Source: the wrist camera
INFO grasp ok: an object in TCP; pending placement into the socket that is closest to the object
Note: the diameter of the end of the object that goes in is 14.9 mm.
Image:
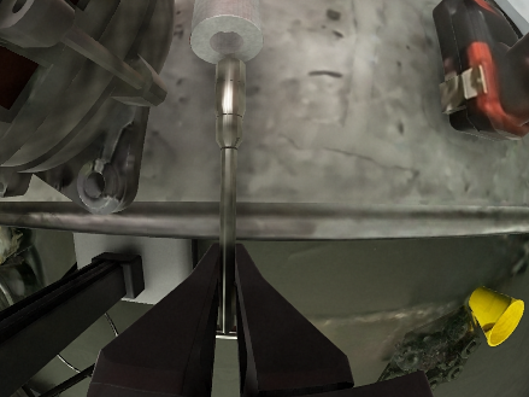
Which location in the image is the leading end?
x=230, y=64
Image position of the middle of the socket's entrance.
x=226, y=42
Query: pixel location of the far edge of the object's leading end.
x=230, y=72
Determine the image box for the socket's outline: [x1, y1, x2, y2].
[209, 30, 243, 53]
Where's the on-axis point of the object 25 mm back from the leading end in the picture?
x=229, y=108
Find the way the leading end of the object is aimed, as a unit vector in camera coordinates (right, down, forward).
[0.01, -1.00, 0.03]
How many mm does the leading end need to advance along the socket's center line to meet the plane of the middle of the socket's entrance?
1.6 mm
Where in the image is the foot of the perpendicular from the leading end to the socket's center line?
x=226, y=45
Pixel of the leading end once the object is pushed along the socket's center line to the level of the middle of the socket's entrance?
x=230, y=62
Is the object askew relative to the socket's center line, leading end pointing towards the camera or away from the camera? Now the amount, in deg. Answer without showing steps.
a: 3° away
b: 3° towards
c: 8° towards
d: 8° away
c
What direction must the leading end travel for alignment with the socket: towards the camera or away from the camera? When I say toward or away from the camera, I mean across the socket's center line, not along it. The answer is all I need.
Towards
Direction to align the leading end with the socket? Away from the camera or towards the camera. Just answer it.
Towards
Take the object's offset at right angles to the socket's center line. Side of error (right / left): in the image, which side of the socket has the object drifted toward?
Right
